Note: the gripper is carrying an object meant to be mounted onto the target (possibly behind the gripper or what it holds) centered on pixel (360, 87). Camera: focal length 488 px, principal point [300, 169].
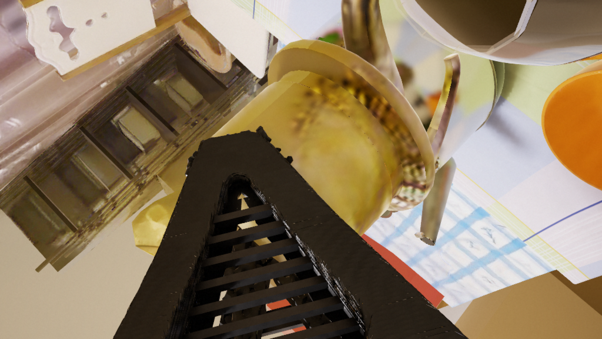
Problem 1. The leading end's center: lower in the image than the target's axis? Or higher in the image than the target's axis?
Lower
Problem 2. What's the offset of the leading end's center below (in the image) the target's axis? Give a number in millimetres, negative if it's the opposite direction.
+6.8
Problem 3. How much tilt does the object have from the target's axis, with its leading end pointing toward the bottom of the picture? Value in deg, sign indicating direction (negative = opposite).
0
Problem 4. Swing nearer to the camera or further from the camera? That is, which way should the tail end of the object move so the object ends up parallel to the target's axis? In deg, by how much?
1° further
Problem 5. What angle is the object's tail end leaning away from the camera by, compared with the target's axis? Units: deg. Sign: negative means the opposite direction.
-1
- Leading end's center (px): [352, 124]
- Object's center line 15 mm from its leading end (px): [321, 153]
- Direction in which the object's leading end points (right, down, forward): [0.67, -0.64, 0.37]
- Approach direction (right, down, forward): [0.68, -0.65, 0.35]
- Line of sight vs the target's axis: 58°
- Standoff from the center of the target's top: 11.2 mm
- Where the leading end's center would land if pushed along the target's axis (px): [374, 102]
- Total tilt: 1°
